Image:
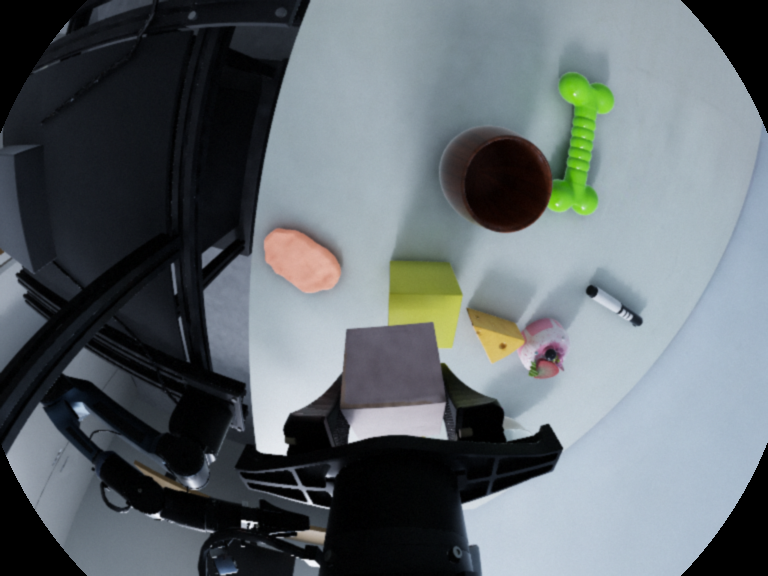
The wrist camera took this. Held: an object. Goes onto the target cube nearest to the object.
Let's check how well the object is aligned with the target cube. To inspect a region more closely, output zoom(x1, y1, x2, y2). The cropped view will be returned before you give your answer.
zoom(280, 280, 520, 520)
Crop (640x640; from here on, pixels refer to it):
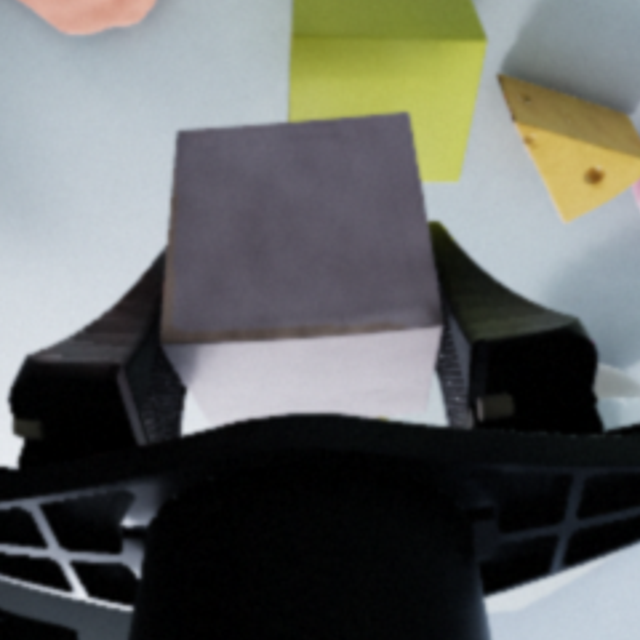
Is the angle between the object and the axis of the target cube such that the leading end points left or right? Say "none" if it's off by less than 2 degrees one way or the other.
none
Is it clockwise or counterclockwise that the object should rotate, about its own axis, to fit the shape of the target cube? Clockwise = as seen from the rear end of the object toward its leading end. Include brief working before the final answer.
Across its leading end, its midline runs from (197, 194) to (406, 178)
Matched to the target cube, that would run from (195, 187) to (405, 185)
So it's rolled about 7° counterclockwise
So: Clockwise
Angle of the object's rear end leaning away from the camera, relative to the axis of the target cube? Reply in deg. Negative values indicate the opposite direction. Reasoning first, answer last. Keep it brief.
Leading end at (301, 187)
50 mm back along its center line: (308, 350)
If it were straight, that would be at (302, 331)
The difference has a component of 23.0 px away from the camera
At about 2.34 px/mm, that's 23.0 / 2.34 = 9.8 mm
Its rear end leans asin(9.8 / 50) = 11° that way, so its leading end points towards the camera
So: 11
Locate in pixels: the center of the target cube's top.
(383, 116)
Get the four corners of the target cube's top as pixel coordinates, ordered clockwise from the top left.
(290, 34), (490, 38), (460, 184), (286, 183)
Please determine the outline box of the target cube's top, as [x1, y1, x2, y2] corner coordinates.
[286, 34, 490, 184]
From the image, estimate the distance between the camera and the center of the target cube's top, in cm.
24.3 cm
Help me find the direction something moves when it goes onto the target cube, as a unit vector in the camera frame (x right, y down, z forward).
[0.02, -0.51, 0.86]
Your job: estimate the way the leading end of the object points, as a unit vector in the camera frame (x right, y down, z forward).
[-0.02, -0.67, 0.74]
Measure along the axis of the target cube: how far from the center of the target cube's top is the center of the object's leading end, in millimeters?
33.0 mm
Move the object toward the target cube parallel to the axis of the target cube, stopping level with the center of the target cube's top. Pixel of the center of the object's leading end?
(300, 116)
